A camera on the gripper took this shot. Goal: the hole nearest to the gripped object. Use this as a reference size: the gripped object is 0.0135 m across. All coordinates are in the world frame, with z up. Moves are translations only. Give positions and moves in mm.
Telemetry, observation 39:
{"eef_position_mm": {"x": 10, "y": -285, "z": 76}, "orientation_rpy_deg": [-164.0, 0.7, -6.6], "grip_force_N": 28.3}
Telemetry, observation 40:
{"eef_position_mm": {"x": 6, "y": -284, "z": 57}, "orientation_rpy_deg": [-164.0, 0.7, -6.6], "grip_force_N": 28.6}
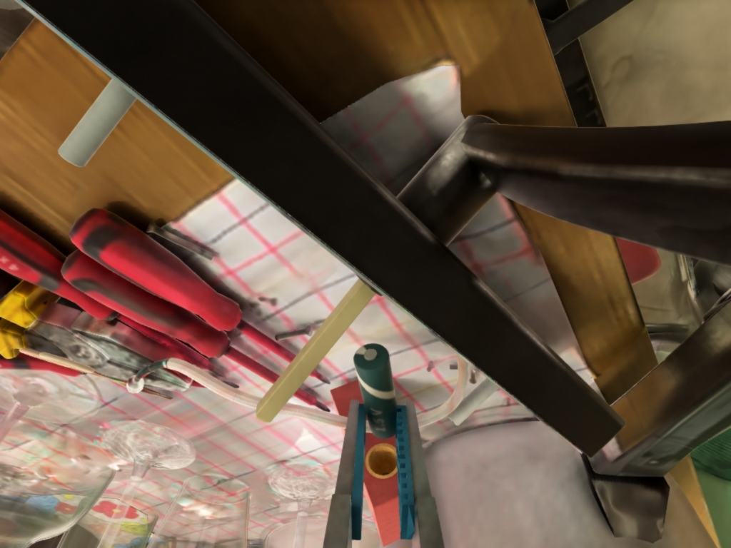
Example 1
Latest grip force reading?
28.6 N
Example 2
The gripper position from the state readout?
{"x": 6, "y": -284, "z": 57}
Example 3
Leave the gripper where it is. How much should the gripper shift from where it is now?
{"x": 0, "y": 0, "z": 0}
